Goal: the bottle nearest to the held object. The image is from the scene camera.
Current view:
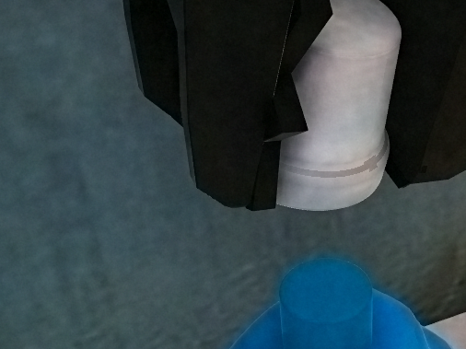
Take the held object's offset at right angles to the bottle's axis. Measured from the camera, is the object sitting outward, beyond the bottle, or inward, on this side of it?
Inward

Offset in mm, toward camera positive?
0.7 mm

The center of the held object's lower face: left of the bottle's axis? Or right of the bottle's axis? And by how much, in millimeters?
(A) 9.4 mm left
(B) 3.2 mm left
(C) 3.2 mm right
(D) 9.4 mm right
B

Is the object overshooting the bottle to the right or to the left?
left

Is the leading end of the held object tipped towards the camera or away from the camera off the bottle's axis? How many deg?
0°

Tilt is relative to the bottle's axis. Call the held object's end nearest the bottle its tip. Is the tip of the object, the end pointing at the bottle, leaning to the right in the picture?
No

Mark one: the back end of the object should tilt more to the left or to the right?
left
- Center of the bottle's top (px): (325, 288)
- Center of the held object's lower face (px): (299, 156)
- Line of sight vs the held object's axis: 53°
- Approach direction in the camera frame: [-0.04, 0.72, 0.70]
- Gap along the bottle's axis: 28.0 mm
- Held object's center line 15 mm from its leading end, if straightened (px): (294, 68)
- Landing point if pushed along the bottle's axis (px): (306, 292)
